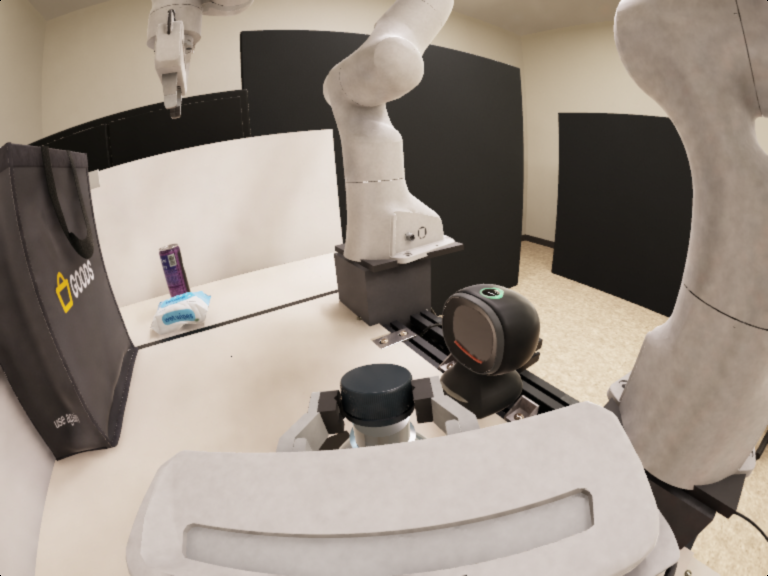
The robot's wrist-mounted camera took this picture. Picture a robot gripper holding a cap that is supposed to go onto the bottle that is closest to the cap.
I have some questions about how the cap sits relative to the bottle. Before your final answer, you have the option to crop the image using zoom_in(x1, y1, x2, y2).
zoom_in(320, 360, 430, 470)
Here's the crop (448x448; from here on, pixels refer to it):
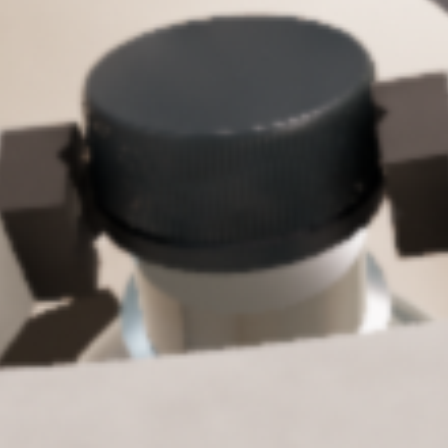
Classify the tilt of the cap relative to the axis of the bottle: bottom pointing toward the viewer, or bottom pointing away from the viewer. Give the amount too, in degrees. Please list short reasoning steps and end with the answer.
Bottom at (240, 194)
10 mm back along its center line: (233, 129)
If it were straight, that would be at (234, 139)
The difference has a component of 11.8 px away from the viewer
At about 4.97 px/mm, that's 11.8 / 4.97 = 2.4 mm
Its upper end leans asin(2.4 / 10) = 14° that way, so its bottom points toward the viewer
Answer: 14° toward
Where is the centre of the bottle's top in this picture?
(246, 225)
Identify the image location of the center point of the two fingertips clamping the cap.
(230, 130)
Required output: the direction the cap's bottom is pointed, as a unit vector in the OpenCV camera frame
[0.09, 0.98, 0.16]
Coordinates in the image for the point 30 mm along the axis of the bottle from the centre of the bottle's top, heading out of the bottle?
(229, 56)
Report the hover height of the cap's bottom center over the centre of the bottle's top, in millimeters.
6.4
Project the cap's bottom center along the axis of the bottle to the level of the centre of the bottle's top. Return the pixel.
(243, 227)
